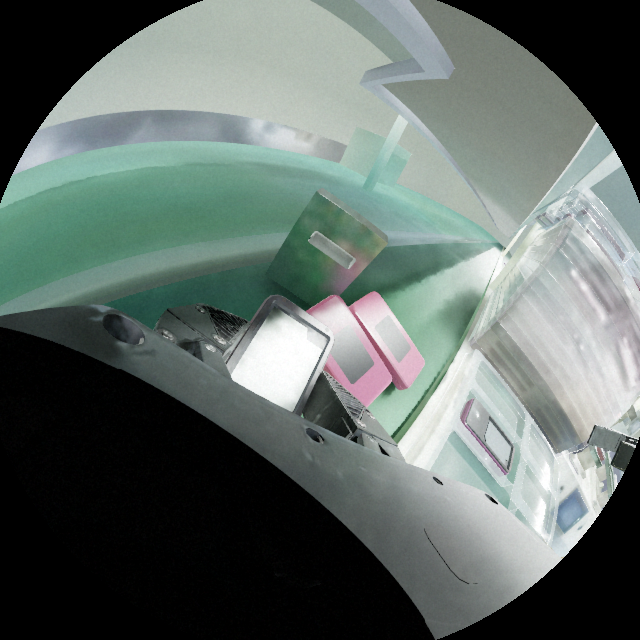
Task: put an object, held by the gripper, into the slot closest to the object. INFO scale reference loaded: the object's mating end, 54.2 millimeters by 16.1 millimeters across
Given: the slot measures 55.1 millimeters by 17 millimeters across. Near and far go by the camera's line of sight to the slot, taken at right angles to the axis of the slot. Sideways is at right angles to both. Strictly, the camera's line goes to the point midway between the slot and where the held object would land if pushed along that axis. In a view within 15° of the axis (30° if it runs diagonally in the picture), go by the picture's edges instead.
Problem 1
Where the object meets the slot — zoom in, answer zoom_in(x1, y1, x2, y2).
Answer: zoom_in(200, 190, 450, 440)
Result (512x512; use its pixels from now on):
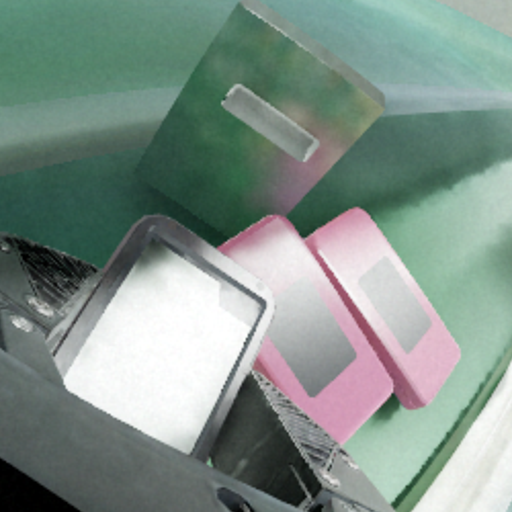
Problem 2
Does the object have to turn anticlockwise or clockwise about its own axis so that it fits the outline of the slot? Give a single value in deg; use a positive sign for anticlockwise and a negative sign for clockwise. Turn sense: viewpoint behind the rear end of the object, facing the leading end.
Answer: 1
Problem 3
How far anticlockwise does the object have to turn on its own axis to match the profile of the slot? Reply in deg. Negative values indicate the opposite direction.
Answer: 1
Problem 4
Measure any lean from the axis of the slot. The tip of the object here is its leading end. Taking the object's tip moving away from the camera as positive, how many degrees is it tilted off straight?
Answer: -18°
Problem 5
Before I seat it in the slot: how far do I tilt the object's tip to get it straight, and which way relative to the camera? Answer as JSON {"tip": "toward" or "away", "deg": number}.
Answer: {"tip": "away", "deg": 18}
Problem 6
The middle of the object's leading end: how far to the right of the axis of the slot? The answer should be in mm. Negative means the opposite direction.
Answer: 2.2
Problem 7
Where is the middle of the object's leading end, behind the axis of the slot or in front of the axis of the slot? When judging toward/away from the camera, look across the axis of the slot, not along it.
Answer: In front
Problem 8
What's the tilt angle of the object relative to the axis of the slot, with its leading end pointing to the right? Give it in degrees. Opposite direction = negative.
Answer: 4
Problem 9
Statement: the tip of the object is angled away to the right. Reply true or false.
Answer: true
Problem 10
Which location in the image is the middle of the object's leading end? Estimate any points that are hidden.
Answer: (212, 255)
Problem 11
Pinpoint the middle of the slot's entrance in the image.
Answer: (270, 123)
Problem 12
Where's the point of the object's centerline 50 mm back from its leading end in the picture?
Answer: (138, 386)
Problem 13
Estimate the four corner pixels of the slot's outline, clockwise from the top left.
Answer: (236, 81), (322, 142), (303, 164), (219, 105)
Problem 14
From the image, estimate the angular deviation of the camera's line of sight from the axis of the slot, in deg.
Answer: 25°
